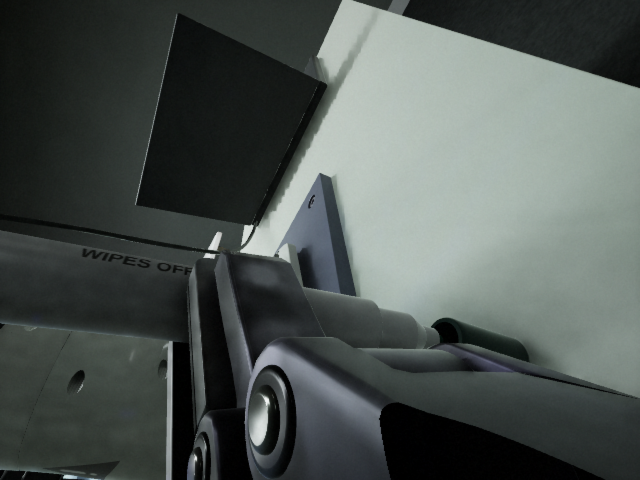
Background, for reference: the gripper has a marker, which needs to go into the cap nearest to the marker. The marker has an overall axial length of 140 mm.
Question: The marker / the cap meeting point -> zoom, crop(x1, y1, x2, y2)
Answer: crop(360, 270, 530, 440)
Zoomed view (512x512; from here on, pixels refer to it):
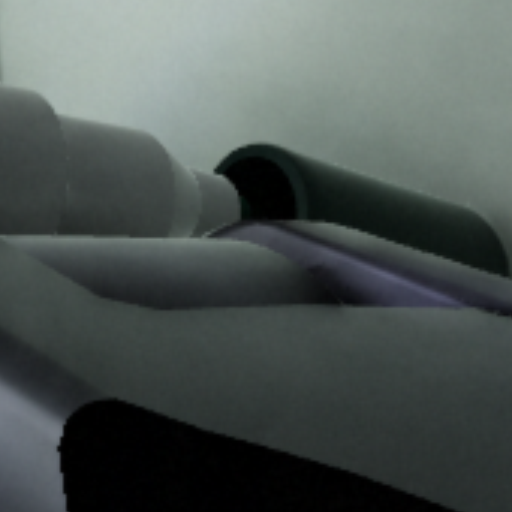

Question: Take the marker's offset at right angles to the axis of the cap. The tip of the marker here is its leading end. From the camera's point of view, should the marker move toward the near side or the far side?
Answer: Toward the far side.

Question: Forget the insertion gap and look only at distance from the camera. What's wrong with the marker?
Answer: Too close to the camera.

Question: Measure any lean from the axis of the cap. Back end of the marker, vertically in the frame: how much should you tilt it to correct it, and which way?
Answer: 5°, up

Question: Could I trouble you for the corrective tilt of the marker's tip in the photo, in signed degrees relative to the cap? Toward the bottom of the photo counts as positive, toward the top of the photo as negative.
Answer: +5°

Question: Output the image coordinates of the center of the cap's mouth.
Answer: (250, 216)

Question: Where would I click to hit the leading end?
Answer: (244, 213)

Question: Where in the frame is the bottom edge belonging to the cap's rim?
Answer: (238, 278)

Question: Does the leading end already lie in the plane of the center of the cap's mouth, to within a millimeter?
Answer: no

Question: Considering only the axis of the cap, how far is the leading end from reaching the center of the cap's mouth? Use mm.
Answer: 6.5 mm

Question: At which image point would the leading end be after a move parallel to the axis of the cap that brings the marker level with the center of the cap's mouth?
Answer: (290, 225)

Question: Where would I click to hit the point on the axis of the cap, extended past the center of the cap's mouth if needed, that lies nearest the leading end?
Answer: (206, 204)
